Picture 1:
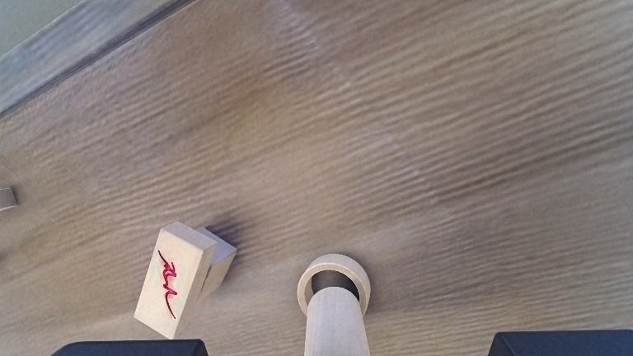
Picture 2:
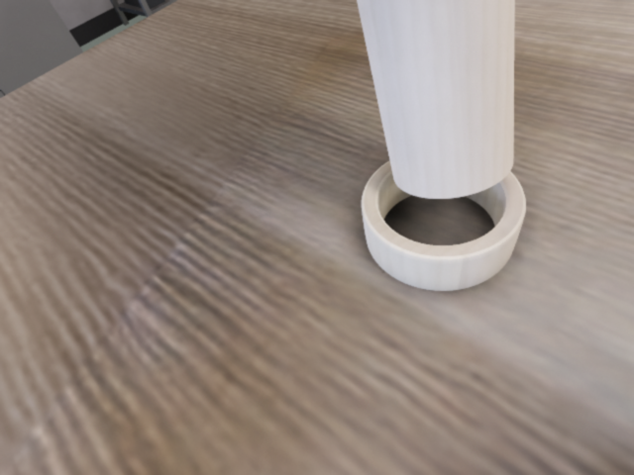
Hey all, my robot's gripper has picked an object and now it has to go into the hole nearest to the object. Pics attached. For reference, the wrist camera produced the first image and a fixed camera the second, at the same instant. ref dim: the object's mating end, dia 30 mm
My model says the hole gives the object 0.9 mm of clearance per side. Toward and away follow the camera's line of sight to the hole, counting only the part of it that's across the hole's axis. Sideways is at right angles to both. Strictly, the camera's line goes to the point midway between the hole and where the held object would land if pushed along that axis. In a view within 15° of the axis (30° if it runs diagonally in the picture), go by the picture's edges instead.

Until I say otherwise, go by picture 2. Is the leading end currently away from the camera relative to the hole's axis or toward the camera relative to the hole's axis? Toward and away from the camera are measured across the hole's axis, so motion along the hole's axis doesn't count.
Away
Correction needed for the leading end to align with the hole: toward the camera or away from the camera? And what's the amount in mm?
Toward, 5.8 mm
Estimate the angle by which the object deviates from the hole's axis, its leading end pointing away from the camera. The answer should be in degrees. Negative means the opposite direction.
-11
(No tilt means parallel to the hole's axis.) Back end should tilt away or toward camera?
toward
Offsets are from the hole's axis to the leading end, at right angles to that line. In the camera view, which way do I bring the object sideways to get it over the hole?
To the left
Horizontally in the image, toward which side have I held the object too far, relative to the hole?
The right.
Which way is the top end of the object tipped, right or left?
It's tipped left.
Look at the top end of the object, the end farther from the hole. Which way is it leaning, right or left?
Left
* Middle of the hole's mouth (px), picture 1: [331, 297]
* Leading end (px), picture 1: [334, 311]
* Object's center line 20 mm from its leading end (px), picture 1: [335, 332]
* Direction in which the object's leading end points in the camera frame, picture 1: [0.02, -0.16, 0.99]
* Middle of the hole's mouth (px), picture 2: [439, 195]
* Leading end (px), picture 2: [450, 166]
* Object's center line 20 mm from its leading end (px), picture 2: [442, 92]
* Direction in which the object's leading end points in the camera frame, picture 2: [0.29, 0.76, 0.58]
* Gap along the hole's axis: 5.3 mm
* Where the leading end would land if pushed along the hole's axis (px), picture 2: [448, 180]
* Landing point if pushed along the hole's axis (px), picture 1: [336, 306]
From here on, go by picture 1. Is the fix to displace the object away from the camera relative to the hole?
No
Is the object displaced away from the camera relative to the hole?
Yes
